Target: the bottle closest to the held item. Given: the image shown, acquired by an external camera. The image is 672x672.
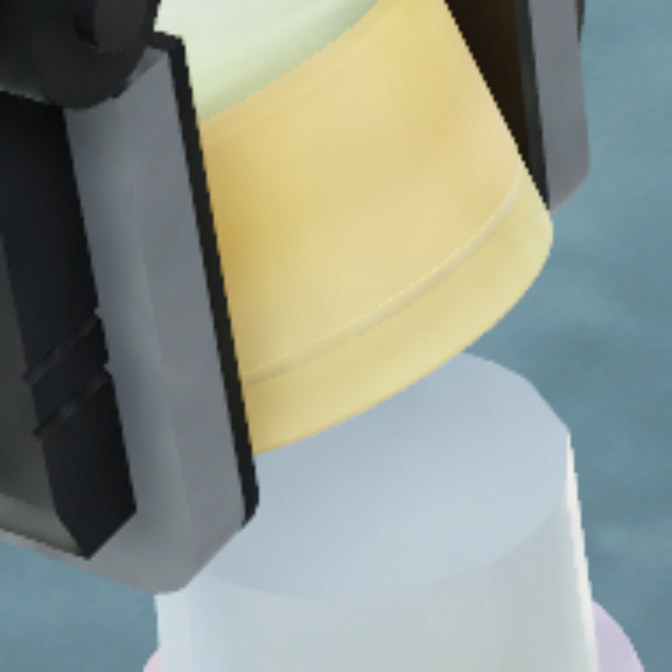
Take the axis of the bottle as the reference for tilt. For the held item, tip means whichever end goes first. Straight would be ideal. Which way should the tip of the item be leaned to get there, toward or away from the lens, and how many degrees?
Away from the lens, 14°
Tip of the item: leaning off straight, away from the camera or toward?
Toward
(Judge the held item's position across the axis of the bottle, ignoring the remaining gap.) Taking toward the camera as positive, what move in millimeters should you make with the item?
1.7 mm
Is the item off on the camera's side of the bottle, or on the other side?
the other side
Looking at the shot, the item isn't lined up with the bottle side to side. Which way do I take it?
Right
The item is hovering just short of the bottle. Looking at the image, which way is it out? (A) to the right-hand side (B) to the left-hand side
B
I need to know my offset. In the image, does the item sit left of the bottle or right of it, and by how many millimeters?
Left of it, 1.4 mm
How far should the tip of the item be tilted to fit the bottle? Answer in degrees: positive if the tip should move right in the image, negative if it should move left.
-18°
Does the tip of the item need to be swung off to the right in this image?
No.
